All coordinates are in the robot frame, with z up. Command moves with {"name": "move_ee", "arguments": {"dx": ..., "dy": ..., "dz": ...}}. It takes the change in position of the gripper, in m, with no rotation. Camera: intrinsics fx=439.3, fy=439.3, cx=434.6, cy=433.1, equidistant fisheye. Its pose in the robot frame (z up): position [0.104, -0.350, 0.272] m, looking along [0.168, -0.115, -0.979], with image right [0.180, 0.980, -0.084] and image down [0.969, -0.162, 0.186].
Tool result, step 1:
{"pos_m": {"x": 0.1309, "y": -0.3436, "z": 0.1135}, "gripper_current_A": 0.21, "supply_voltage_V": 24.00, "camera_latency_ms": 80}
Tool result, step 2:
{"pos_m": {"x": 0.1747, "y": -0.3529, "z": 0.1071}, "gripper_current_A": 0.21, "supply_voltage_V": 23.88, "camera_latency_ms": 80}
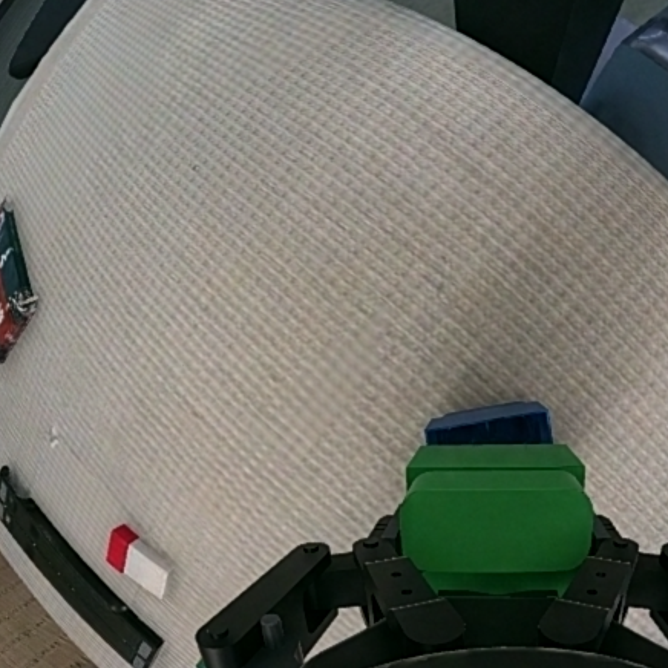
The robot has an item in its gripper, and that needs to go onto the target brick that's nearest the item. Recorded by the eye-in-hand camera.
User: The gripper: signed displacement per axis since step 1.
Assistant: {"x": 0.0438, "y": -0.0093, "z": -0.0064}
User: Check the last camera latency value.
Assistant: 80 ms
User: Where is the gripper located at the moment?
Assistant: {"x": 0.1747, "y": -0.3529, "z": 0.1071}
